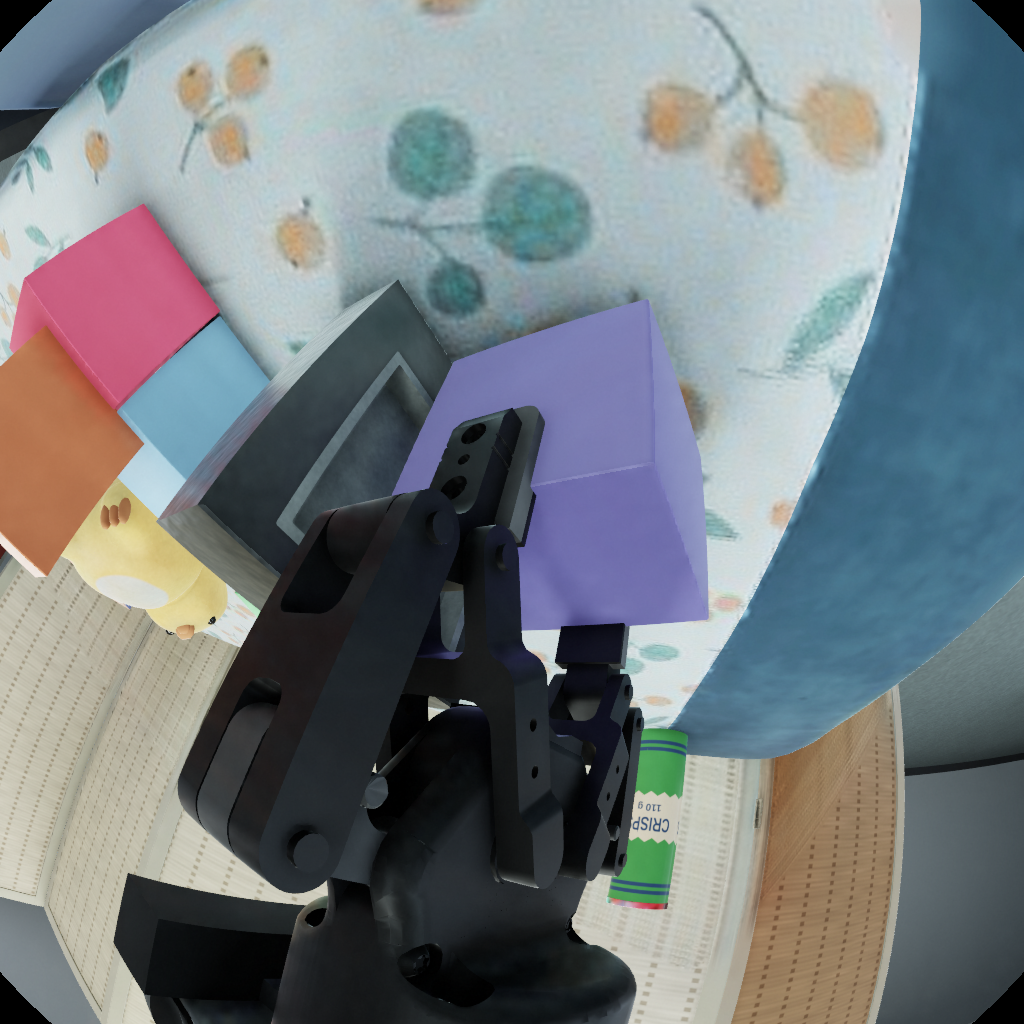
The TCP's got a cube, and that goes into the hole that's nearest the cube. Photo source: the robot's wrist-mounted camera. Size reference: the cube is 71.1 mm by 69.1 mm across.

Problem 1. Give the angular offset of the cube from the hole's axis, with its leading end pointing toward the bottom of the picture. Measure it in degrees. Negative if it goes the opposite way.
0.6
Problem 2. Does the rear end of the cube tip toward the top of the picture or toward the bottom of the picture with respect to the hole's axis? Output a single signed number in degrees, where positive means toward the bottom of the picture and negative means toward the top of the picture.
-0.6
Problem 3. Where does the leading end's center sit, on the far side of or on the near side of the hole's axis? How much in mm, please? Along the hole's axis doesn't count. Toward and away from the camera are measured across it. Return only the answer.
20.4 mm to the far side
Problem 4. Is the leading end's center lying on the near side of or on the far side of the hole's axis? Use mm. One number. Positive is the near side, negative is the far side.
-20.4
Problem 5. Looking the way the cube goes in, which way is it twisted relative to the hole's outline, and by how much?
Counterclockwise, 3.9°
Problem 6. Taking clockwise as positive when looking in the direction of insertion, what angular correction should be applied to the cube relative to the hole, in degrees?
3.9°
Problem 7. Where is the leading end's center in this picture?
(480, 497)
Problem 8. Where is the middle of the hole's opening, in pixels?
(419, 510)
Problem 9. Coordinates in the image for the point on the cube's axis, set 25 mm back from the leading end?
(544, 485)
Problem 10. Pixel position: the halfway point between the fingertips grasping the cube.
(564, 509)
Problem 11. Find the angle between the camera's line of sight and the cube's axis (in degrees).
57.7
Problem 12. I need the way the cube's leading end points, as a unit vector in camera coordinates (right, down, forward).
[-0.86, 0.14, 0.48]
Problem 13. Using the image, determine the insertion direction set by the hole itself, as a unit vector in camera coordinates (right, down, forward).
[-0.86, 0.13, 0.49]
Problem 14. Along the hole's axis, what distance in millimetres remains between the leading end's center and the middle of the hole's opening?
11.1 mm
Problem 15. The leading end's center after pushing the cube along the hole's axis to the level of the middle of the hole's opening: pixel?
(454, 501)
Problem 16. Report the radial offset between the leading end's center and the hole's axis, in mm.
20.5
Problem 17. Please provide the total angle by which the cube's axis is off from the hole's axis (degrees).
0.7
